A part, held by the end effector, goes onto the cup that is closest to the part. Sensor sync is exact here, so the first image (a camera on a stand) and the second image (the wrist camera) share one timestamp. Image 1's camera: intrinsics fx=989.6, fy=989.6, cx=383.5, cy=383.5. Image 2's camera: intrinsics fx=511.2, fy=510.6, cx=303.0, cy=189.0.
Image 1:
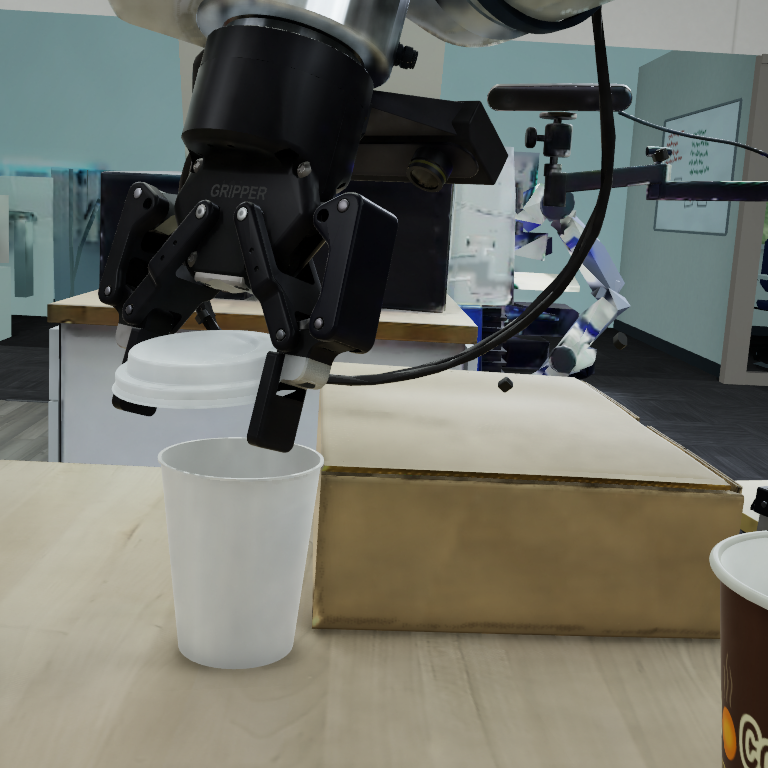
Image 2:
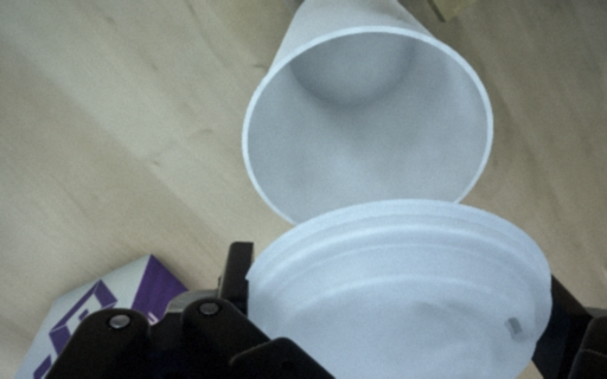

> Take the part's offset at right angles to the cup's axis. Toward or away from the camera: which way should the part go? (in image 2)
Toward the camera
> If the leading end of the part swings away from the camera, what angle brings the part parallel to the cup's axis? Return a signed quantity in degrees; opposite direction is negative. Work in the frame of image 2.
+6
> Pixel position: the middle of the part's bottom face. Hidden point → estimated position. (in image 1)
x=211, y=381
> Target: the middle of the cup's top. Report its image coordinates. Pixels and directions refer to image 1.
x=241, y=456
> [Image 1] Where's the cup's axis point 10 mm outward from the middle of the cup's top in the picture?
x=242, y=435
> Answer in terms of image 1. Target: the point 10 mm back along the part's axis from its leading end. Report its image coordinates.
x=209, y=358
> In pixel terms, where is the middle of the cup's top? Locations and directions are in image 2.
x=366, y=149
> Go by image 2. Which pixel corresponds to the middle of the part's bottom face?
x=392, y=308
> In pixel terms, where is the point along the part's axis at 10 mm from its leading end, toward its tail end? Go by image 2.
x=396, y=340
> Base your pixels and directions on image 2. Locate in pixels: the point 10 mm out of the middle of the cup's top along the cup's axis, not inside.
x=369, y=167
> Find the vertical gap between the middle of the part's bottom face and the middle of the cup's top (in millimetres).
39.4
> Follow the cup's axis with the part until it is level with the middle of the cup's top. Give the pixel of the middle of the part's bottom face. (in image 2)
x=377, y=218
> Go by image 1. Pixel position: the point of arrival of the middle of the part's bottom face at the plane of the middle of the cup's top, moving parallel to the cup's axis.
x=209, y=469
